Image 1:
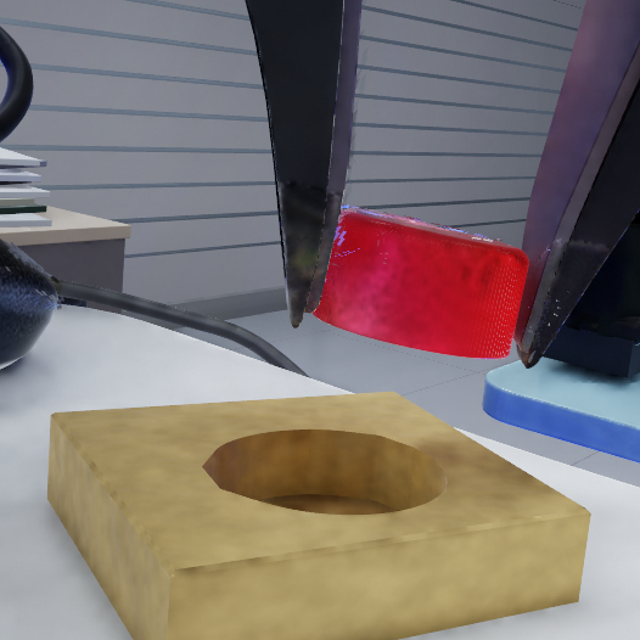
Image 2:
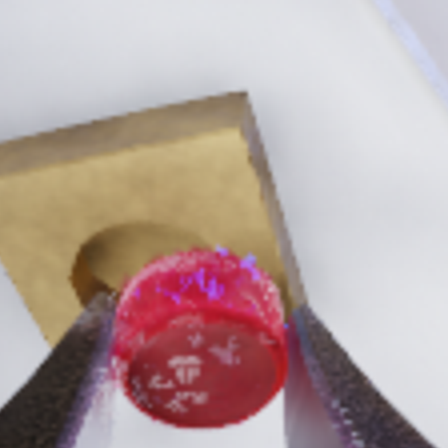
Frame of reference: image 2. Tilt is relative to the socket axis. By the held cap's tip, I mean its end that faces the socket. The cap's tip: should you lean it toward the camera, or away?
toward
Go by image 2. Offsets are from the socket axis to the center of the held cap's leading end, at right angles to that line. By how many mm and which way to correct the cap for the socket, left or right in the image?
10.2 mm left
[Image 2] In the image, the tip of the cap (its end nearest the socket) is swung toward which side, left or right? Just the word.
left
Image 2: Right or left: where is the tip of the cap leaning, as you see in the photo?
left
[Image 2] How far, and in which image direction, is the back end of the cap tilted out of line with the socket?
7° to the right
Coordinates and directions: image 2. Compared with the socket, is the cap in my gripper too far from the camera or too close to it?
It's too close to the camera.
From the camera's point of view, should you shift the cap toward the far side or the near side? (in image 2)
The far side
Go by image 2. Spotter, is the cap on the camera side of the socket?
Yes
